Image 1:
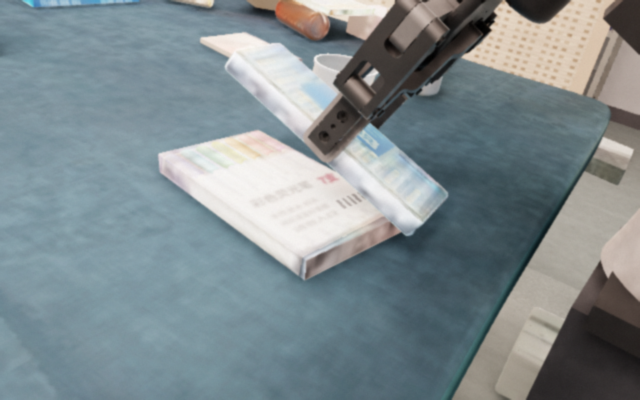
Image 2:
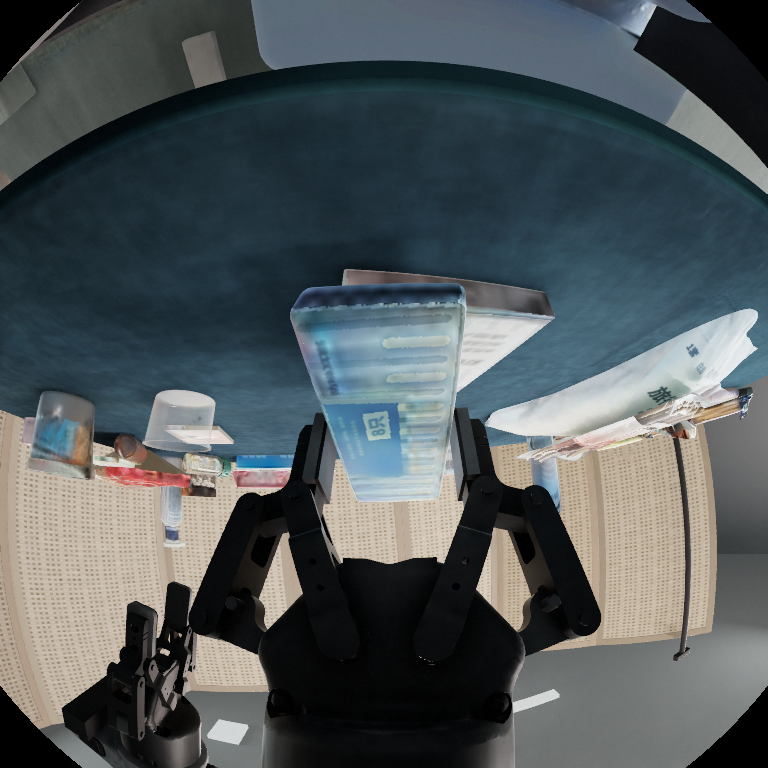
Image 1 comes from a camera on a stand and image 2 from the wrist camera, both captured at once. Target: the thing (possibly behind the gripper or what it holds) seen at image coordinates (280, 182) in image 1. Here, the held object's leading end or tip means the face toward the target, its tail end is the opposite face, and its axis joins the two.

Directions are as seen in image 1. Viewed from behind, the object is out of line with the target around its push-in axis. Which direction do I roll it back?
Clockwise
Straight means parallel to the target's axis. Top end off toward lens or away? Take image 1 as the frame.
toward
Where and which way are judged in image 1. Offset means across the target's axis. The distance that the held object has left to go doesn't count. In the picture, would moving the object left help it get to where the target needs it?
Yes
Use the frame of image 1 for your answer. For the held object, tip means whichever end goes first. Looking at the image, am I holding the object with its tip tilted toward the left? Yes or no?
Yes
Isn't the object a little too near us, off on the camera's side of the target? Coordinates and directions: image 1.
No
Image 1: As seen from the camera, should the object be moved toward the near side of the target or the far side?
near
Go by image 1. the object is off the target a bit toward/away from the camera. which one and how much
away, 5.0 mm
